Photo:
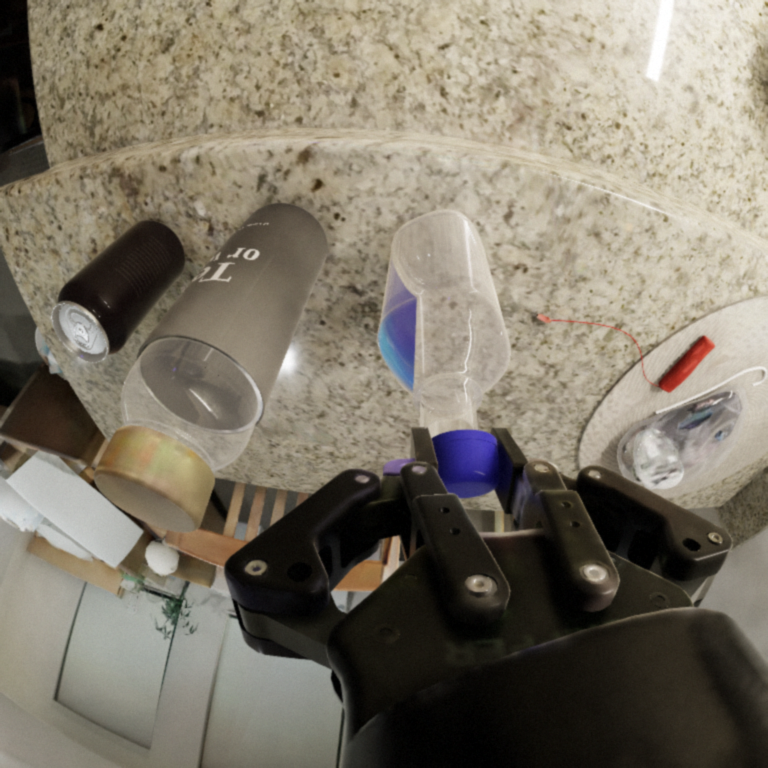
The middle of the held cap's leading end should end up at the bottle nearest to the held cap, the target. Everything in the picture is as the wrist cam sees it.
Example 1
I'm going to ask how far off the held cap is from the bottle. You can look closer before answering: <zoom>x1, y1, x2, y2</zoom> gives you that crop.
<zoom>410, 380, 540, 510</zoom>
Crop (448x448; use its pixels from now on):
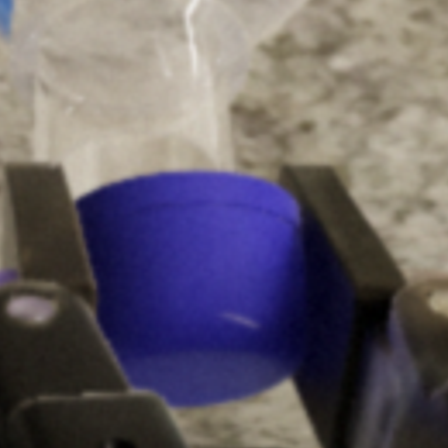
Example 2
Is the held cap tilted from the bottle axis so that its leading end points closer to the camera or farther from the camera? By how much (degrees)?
closer, 12°
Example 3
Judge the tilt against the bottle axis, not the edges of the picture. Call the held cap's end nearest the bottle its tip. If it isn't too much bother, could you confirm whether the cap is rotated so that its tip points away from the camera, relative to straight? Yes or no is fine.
No
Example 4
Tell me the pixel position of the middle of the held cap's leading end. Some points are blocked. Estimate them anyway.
(176,223)
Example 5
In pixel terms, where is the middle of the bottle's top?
(133,190)
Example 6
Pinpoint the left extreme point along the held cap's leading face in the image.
(53,231)
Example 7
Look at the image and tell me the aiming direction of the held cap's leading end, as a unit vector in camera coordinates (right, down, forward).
[0.03, -0.84, 0.54]
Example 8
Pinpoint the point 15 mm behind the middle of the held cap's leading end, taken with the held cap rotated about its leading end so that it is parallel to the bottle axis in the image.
(181,329)
